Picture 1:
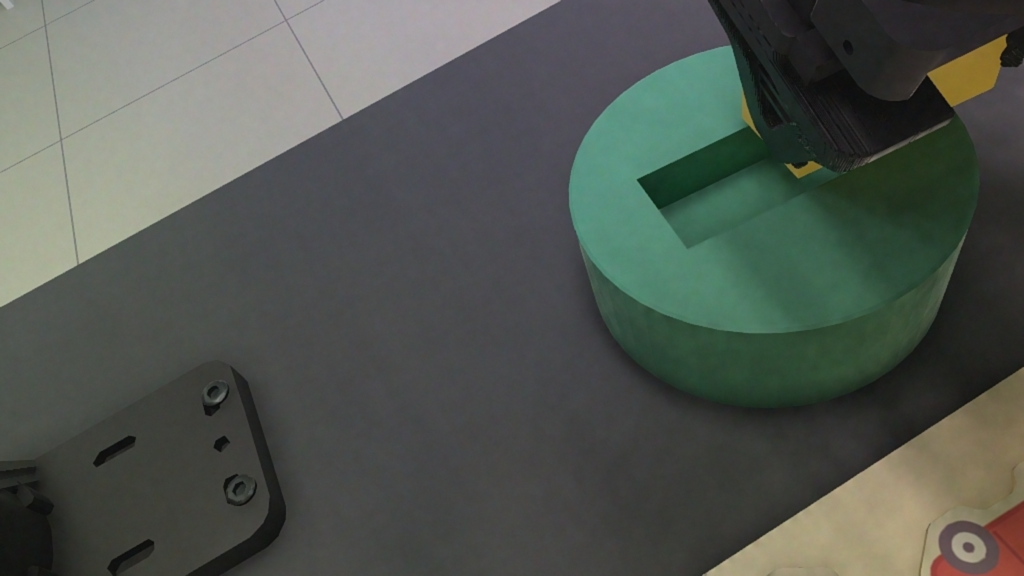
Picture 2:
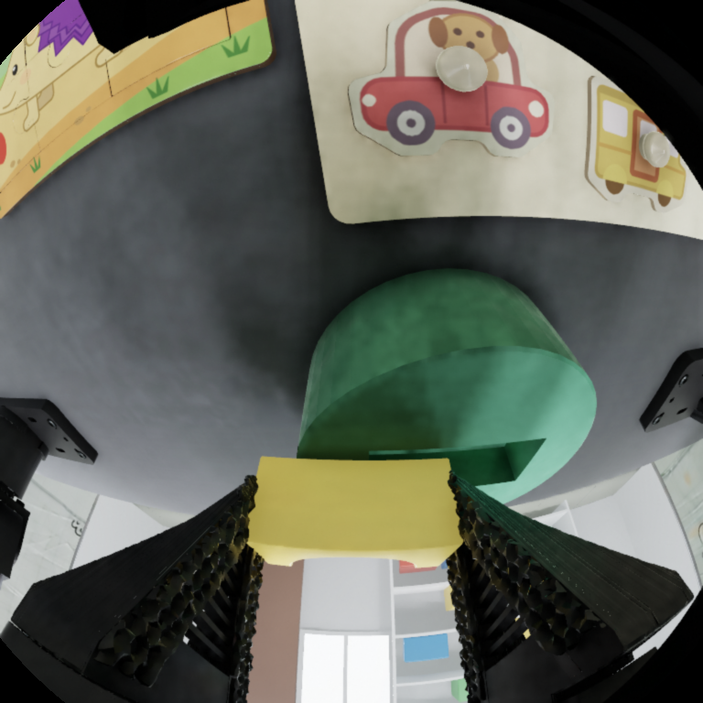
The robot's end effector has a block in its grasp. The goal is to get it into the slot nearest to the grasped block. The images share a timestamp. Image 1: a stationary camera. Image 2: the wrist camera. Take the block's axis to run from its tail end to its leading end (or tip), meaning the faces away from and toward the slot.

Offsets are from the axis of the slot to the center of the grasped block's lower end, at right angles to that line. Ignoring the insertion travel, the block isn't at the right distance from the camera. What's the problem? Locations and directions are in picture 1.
It's too far from the camera.
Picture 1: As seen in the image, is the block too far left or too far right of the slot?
Too far right
